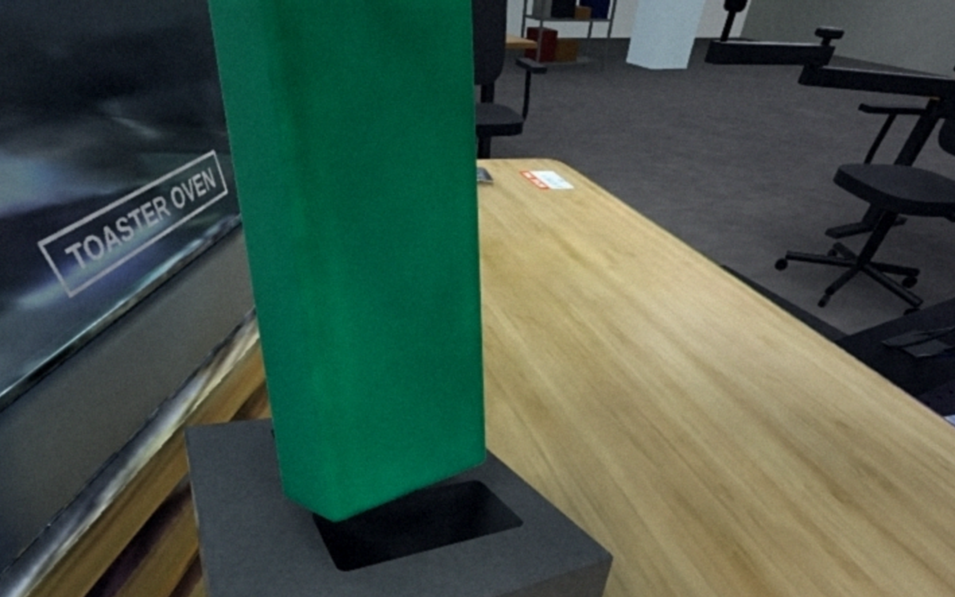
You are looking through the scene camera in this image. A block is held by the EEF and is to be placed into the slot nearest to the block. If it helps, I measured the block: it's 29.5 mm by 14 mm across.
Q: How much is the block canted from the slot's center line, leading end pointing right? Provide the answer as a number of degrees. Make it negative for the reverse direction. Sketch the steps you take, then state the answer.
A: Leading end at (392, 480)
50 mm back along its center line: (360, 114)
If it were straight, that would be at (414, 102)
The difference has a component of 58.7 px left
At about 8.45 px/mm, that's 58.7 / 8.45 = 6.9 mm
Its rear end leans asin(6.9 / 50) = 8° that way, so its leading end points right
Final answer: 8

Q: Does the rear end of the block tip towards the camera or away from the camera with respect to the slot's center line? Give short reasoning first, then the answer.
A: If it were straight, the block would be seen about 59° from end-on
It's seen about 69° from end-on
Its rear end leans 69 - 59 = 10° away from the camera, so its leading end points towards the camera
Final answer: Away

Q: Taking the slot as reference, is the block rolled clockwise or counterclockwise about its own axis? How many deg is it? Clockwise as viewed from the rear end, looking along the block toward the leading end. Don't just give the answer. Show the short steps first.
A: Across its leading end, its midline runs from (305, 512) to (459, 455)
Matched to the slot, that would run from (294, 503) to (474, 461)
So it's rolled about 16° counterclockwise
Final answer: 16 degrees counterclockwise

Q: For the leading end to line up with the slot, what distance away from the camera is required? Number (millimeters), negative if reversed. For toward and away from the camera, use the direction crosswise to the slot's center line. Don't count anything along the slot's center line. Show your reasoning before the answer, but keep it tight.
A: Leading end at (392, 480), slot at (420, 518)
Gap along the axis ≈ 5.7 mm
Pushed straight in, it lands at (390, 511)
Its miss has a component of 5.9 px away from the camera
Scale that way ≈ 3.62 px/mm
Offset = 5.9 / 3.62 = 1.6 mm
Final answer: -1.6
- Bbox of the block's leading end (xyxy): [281, 447, 489, 528]
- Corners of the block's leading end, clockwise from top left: (281, 499), (432, 447), (489, 463), (334, 528)
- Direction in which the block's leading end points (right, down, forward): [0.04, 0.96, 0.28]
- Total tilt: 12 degrees
